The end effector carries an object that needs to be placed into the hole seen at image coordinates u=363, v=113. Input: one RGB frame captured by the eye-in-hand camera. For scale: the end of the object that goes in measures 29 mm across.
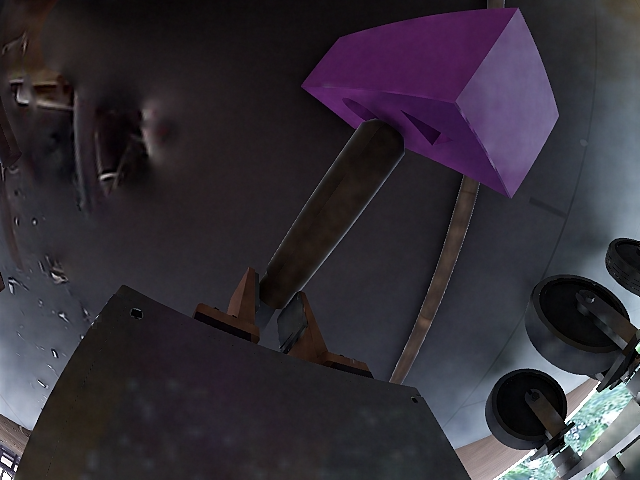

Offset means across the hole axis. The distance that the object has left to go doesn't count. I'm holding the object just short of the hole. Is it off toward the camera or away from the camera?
It's off toward the camera.
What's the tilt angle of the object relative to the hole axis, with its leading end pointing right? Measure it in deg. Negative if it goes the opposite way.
-0.7
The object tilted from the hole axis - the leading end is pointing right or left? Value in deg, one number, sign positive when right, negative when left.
-0.7
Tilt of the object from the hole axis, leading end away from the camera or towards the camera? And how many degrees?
0.0°
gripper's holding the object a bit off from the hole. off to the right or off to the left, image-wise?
to the right
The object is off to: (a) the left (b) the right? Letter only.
b
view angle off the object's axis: 77.2°
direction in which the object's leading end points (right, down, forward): [0.56, -0.79, -0.24]
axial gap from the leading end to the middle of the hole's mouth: 4 mm
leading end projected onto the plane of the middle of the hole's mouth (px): [392, 124]
